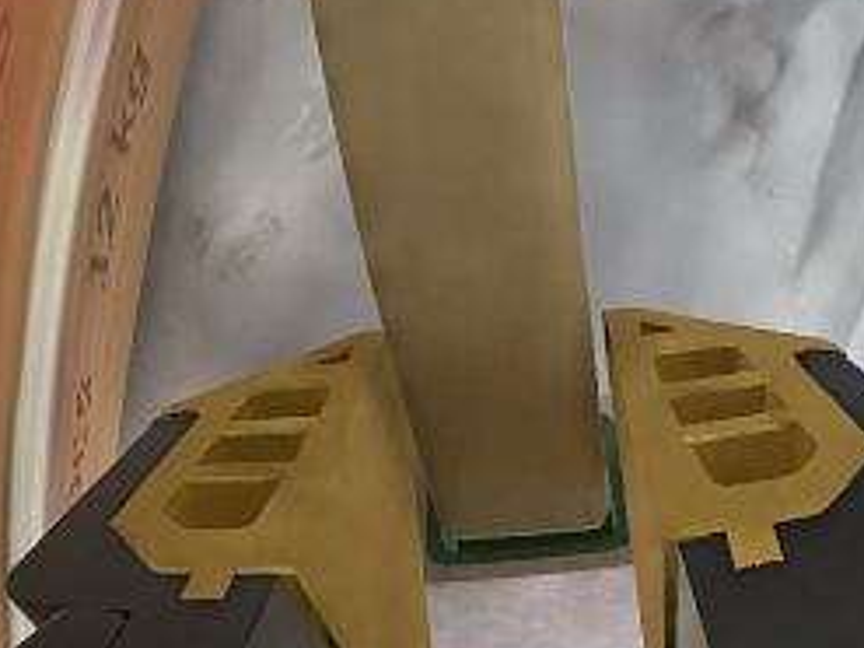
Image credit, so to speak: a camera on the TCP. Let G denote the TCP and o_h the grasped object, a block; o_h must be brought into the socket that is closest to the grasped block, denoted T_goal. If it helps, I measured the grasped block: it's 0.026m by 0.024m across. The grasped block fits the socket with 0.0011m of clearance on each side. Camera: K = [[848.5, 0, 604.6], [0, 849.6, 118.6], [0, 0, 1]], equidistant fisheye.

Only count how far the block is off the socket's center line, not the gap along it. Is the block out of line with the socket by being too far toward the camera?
Yes

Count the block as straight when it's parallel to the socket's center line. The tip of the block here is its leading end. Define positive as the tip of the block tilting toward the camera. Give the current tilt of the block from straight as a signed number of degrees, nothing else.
2

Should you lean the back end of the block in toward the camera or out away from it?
toward

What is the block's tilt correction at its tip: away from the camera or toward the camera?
The tip needs 2° away from the camera.
